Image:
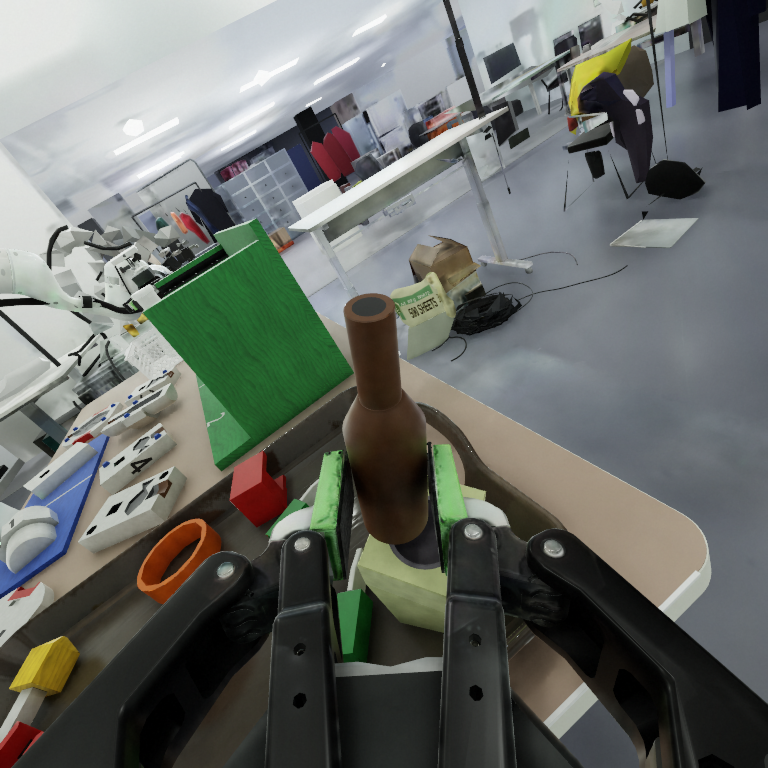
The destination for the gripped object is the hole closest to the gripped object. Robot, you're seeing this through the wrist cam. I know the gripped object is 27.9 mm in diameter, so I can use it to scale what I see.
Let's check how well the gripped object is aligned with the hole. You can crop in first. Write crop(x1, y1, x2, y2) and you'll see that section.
crop(250, 310, 570, 630)
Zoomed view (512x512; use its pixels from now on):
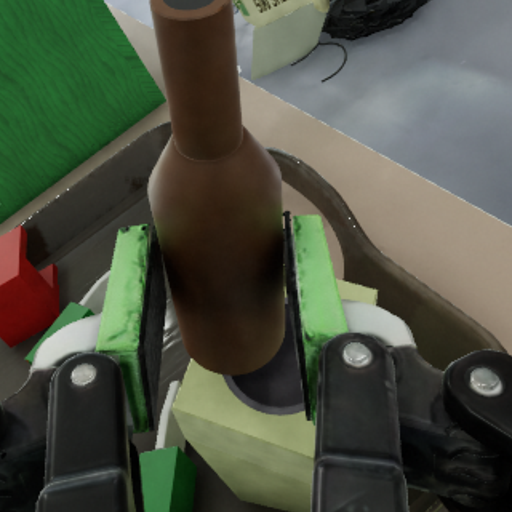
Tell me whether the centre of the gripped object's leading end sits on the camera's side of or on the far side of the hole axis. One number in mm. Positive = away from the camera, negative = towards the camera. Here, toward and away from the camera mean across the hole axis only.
-0.5
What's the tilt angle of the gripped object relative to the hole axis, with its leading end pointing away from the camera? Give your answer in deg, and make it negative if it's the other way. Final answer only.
-5
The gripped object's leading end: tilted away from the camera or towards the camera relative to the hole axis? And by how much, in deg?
5 deg towards
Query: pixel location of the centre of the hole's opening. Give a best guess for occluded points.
[278, 352]
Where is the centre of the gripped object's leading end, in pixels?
[232, 325]
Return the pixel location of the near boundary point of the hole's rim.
[289, 406]
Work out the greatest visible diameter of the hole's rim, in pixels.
107
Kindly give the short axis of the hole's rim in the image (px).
104
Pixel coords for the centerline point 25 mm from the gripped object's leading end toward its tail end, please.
[226, 272]
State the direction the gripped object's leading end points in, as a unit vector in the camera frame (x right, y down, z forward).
[0.08, 0.73, 0.68]
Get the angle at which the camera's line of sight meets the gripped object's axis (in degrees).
30
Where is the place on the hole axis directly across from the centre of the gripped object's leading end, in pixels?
[274, 316]
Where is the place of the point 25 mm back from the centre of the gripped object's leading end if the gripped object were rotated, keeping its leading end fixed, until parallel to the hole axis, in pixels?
[222, 280]
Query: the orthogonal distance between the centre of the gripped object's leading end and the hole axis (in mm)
11.5
